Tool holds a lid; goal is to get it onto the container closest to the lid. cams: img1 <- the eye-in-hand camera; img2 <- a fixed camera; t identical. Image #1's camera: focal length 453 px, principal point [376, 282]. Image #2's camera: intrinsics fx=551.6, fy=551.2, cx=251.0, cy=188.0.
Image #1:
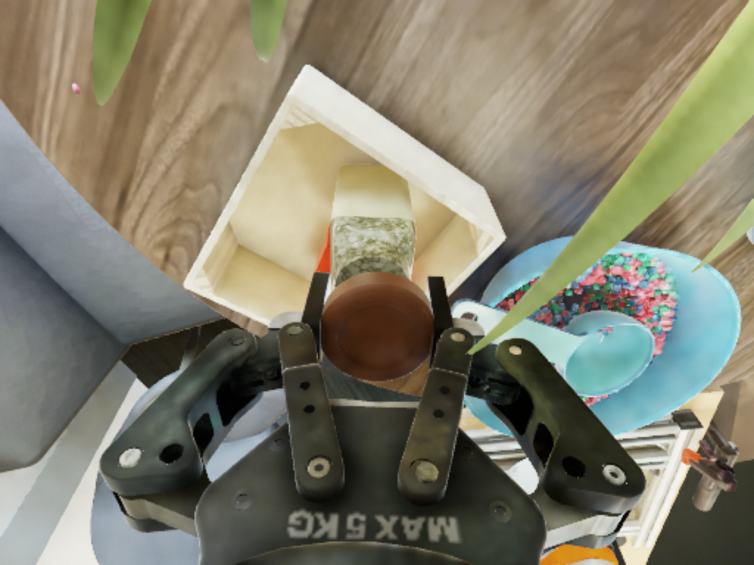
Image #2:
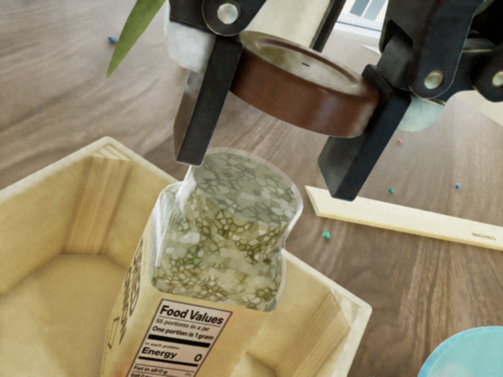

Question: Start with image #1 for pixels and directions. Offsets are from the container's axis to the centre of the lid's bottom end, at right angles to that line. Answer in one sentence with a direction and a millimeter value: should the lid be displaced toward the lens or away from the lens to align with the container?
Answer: It should be displaced 5.7 mm away from the lens.
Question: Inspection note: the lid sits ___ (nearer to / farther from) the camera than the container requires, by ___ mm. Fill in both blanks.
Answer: Nearer to, 5.7 mm
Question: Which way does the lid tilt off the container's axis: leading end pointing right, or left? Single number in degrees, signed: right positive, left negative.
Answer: 0.0
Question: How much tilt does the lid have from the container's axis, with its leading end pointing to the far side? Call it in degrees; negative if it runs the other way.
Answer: +8.1
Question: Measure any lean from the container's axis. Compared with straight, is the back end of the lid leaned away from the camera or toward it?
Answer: Toward the camera
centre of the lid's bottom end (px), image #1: [377, 320]
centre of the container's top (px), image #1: [372, 289]
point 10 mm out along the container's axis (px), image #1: [371, 303]
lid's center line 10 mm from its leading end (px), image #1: [377, 335]
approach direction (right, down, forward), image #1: [0.00, -0.59, 0.80]
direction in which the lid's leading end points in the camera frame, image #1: [0.00, -0.48, 0.88]
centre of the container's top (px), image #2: [248, 183]
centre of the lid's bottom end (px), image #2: [290, 99]
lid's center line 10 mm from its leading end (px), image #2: [304, 67]
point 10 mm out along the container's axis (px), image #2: [261, 158]
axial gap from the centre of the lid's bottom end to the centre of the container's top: 27.8 mm
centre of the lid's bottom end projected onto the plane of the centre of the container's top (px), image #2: [252, 174]
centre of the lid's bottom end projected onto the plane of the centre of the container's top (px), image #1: [377, 279]
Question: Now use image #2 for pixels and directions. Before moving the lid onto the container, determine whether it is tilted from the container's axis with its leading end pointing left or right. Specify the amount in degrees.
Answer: right, 3.2°
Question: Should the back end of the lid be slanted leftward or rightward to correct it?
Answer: It should be slanted rightward.
